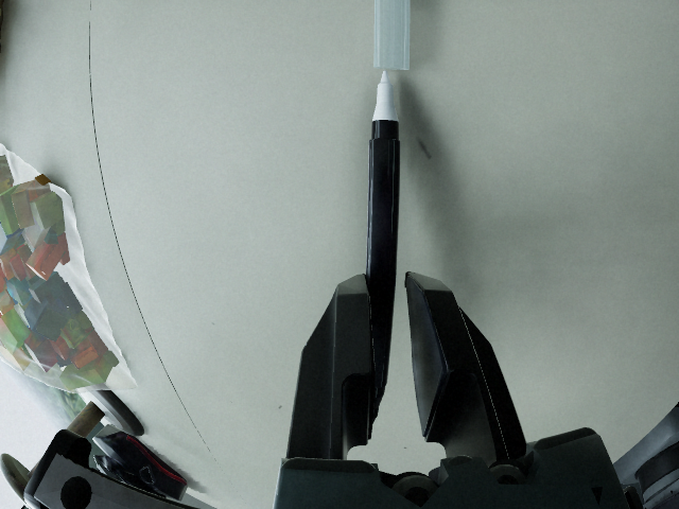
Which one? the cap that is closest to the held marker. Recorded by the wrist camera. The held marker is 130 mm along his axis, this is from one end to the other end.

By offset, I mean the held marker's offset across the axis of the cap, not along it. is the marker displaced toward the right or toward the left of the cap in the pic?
toward the left
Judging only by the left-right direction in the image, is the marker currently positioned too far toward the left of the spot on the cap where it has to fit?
Yes
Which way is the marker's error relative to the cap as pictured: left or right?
Left
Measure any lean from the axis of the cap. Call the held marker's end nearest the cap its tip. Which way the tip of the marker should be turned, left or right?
It should be turned to the right.
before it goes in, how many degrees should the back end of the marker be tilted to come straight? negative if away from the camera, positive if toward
-17°
